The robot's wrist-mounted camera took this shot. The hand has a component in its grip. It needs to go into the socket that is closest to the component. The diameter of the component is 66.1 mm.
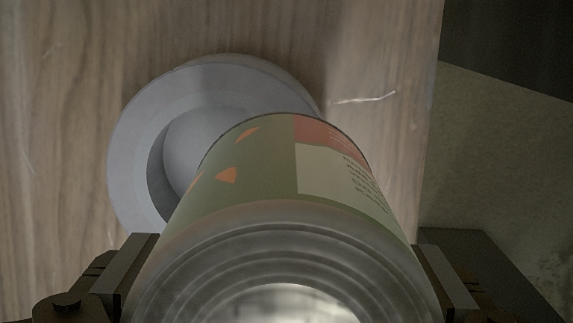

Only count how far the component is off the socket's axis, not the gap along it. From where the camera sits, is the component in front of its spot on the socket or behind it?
in front

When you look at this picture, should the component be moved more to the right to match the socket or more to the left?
left
